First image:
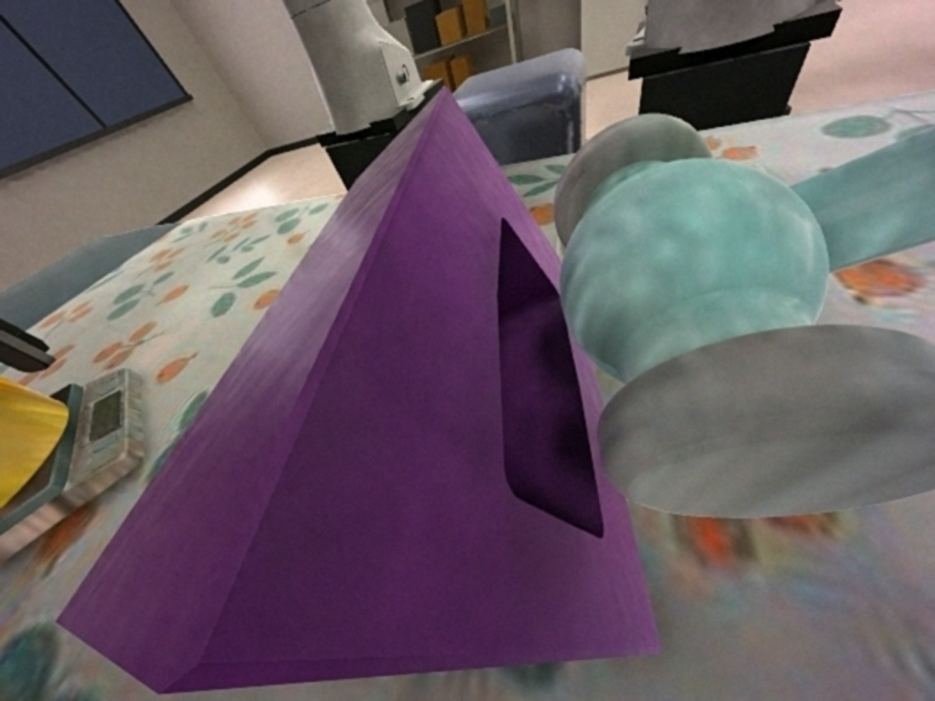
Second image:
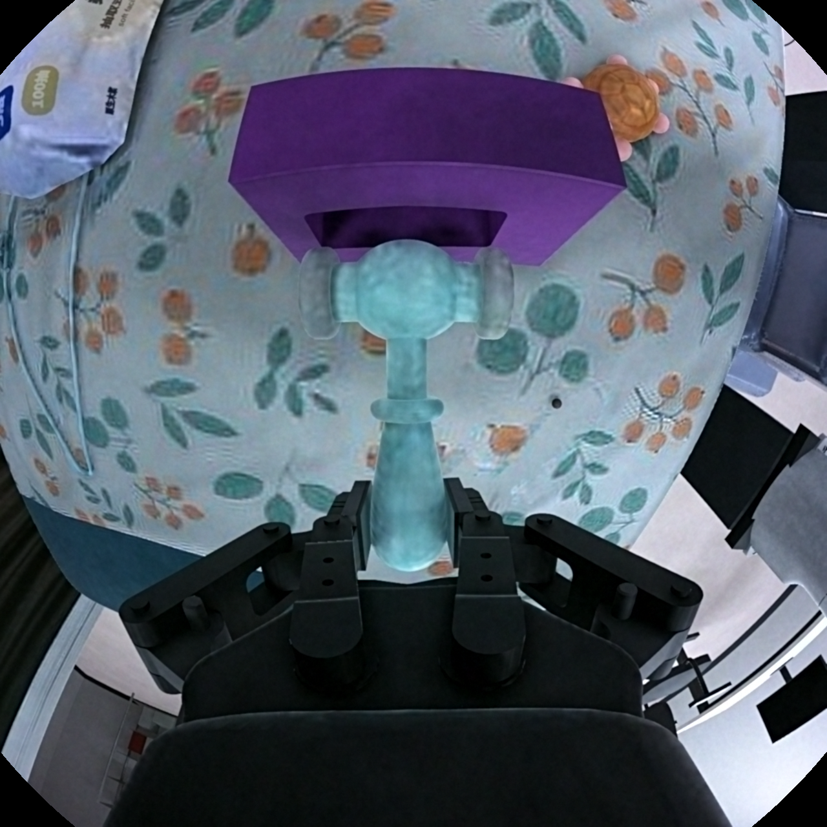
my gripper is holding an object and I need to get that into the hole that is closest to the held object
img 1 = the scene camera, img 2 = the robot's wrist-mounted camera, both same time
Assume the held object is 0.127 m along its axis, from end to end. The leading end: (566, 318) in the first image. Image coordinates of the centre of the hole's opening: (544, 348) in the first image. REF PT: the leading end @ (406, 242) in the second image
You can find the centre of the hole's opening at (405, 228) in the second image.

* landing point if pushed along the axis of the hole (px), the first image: (532, 333)
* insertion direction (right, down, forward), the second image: [-0.01, -1.00, -0.06]
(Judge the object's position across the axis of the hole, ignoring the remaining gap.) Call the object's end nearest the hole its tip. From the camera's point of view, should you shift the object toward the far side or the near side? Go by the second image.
The far side
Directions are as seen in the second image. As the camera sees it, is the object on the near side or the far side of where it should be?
the near side
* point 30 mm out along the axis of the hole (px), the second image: (406, 302)
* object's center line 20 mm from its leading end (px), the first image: (675, 279)
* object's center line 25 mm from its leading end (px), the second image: (406, 308)
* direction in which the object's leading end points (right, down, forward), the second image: [0.00, -0.99, -0.15]
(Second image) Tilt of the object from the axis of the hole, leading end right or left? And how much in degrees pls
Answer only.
right, 1 deg
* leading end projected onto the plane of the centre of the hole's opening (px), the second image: (406, 222)
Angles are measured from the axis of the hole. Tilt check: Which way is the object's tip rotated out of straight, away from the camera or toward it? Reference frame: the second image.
The tip is rotated 5° toward the camera.
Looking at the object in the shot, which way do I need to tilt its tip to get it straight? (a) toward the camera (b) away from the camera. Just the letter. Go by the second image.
b
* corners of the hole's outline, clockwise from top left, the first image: (497, 208), (562, 296), (610, 543), (496, 488)
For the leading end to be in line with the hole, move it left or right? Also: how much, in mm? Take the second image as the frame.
left, 0.1 mm
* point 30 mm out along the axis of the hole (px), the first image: (692, 288)
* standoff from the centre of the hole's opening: 8.2 mm
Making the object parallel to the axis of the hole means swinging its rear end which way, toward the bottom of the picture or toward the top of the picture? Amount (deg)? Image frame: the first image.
up, 4 deg
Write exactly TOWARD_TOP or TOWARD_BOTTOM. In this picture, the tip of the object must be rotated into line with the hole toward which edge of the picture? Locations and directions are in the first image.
TOWARD_BOTTOM
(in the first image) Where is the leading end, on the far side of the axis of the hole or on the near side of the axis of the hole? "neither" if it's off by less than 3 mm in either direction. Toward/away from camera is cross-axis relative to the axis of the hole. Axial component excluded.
near side
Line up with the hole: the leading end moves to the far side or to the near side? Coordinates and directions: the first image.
far side
